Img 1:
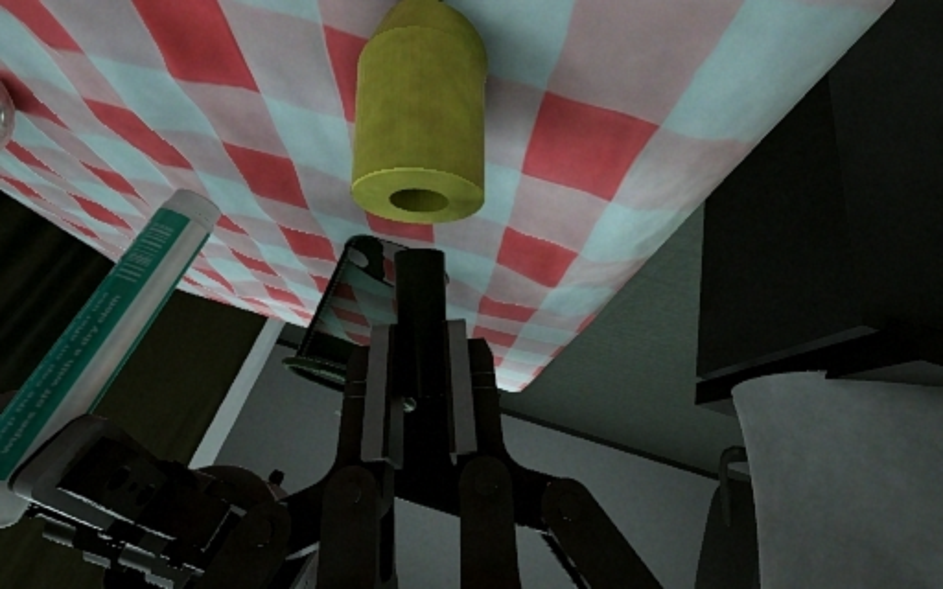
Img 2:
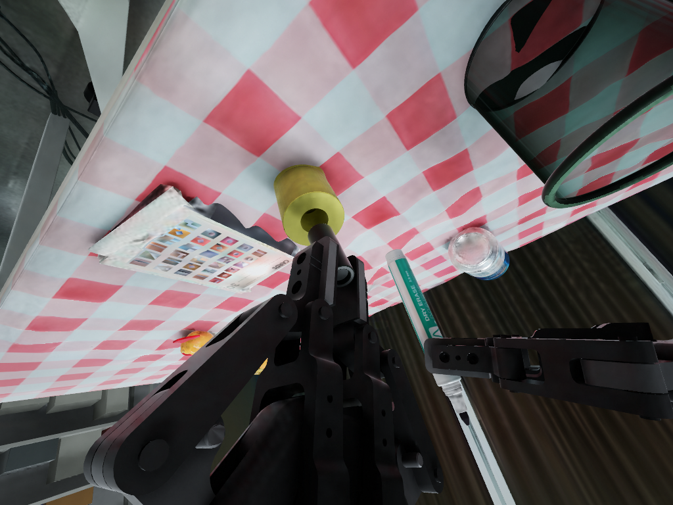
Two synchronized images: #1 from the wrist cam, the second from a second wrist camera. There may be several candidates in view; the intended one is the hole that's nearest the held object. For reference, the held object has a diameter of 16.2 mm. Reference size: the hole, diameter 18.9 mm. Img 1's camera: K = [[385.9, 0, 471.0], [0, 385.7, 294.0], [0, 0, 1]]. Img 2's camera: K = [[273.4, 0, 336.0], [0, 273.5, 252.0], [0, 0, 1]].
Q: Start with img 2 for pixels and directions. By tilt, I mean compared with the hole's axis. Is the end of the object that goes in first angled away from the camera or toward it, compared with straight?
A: away

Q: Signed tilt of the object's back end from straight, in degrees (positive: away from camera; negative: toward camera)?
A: -5°

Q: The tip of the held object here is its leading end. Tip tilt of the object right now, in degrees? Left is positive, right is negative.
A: +2°

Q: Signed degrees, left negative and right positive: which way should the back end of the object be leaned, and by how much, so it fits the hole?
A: -2°
